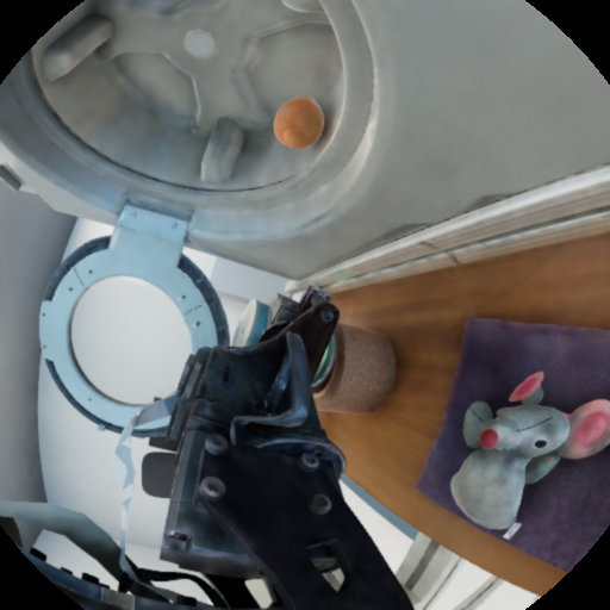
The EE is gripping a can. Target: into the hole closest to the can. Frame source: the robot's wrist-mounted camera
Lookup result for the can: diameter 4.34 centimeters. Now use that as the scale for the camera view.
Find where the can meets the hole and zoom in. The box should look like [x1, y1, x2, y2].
[200, 240, 400, 440]
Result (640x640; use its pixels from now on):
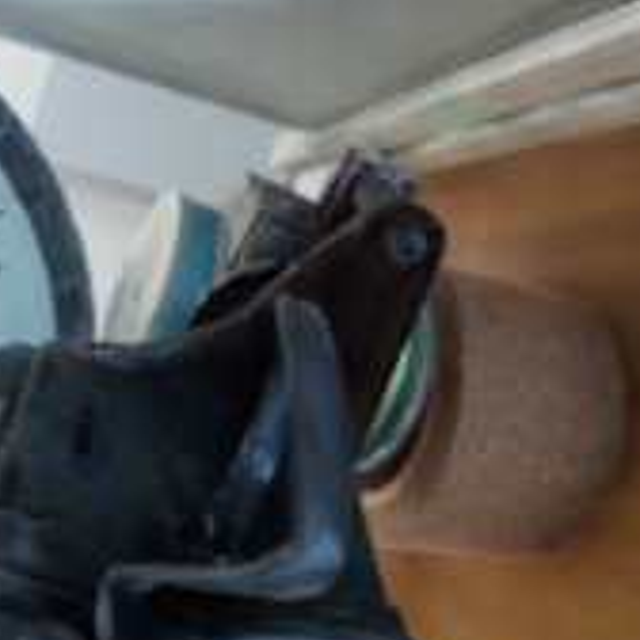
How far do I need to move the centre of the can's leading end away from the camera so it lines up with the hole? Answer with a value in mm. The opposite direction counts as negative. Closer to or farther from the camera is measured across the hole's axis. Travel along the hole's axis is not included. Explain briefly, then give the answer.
Leading end at (377, 376), hole at (379, 398)
Gap along the axis ≈ 6.0 mm
Pushed straight in, it lands at (400, 380)
Its miss has a component of 17.1 px toward the camera
Scale that way ≈ 2.03 px/mm
Offset = 17.1 / 2.03 = 8.4 mm
Answer: 8.4
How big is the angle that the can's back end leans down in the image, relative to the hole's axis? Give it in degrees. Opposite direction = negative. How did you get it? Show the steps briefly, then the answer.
Leading end at (377, 376)
50 mm back along its center line: (168, 305)
If it were straight, that would be at (159, 327)
The difference has a component of 23.7 px up in the image
At about 4.98 px/mm, that's 23.7 / 4.98 = 4.8 mm
Its back end leans asin(4.8 / 50) = 6° that way, so its leading end points down in the image
Answer: -6
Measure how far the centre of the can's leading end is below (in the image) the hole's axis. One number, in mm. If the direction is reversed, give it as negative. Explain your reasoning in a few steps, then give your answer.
Leading end at (377, 376), hole at (379, 398)
Gap along the axis ≈ 6.0 mm
Pushed straight in, it lands at (400, 380)
Its miss has a component of 20.9 px up in the image
Scale that way ≈ 4.34 px/mm
Offset = 20.9 / 4.34 = 4.8 mm
Answer: -4.8
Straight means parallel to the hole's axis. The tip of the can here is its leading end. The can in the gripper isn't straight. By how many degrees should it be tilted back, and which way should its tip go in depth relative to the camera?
3°, tip toward the camera
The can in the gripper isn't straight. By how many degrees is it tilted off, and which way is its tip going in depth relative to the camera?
3°, tip away from the camera
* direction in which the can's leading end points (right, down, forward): [0.85, 0.36, 0.39]
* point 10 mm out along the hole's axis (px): (341, 390)
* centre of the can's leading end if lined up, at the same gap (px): (357, 393)
